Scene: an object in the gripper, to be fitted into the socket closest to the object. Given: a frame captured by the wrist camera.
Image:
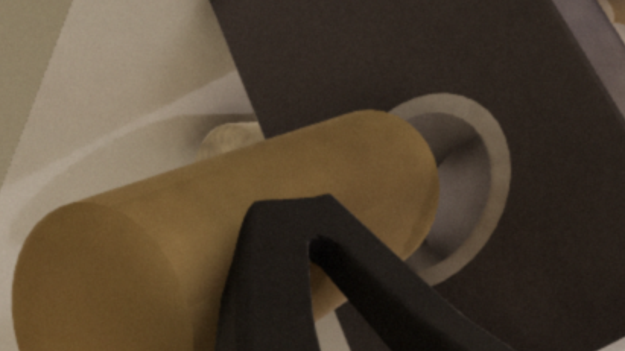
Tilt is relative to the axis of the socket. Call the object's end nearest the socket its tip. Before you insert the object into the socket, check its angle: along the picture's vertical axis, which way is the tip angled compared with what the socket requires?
Up
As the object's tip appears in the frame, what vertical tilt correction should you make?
Tip tilted down
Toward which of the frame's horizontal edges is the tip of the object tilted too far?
Toward the top edge
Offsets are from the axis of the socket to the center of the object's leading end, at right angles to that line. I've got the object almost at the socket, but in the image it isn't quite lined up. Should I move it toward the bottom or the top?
top
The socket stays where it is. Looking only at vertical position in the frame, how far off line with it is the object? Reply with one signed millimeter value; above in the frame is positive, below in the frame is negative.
-1 mm
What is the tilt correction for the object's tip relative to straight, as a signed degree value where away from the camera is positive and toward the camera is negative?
-5°
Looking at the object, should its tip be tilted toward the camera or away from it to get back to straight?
toward
